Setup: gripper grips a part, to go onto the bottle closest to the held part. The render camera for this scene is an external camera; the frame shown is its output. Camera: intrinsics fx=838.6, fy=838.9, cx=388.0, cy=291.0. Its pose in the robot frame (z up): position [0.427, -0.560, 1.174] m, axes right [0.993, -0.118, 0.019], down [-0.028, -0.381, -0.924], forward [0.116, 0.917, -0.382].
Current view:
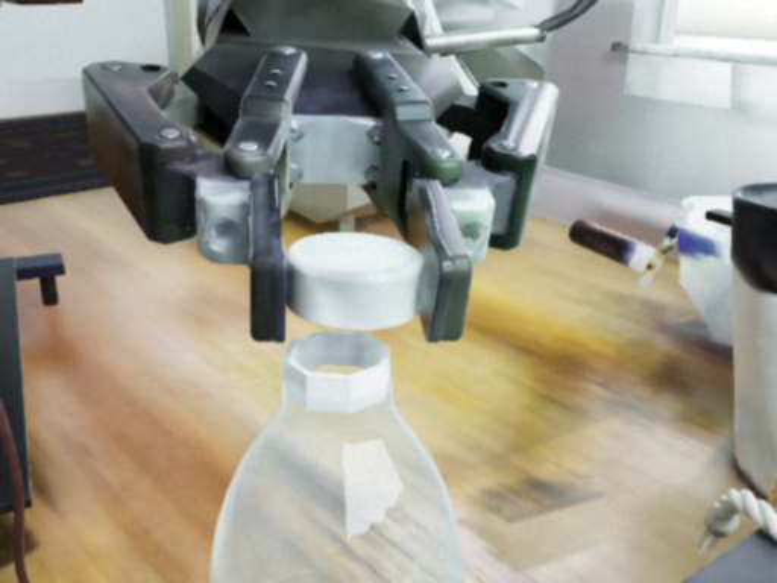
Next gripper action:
Tilt the part's rear end 3 degrees left, pivoting on its lower end. Shift the part 3.5 mm left and 2.7 mm towards the camera. Then guide it straight on.

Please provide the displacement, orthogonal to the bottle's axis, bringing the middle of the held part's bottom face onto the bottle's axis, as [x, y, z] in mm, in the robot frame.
[-3.6, -2.4, 0.0]

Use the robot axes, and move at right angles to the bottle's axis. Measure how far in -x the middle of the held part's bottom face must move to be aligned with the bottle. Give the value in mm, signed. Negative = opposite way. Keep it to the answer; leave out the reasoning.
3.6

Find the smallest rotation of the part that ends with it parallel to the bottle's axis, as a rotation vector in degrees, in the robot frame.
[1, -3, 0]
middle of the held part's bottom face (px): (352, 303)
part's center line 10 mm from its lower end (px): (355, 259)
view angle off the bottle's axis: 63 degrees
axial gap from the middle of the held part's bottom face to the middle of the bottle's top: 10.6 mm
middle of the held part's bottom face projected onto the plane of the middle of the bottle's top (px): (352, 347)
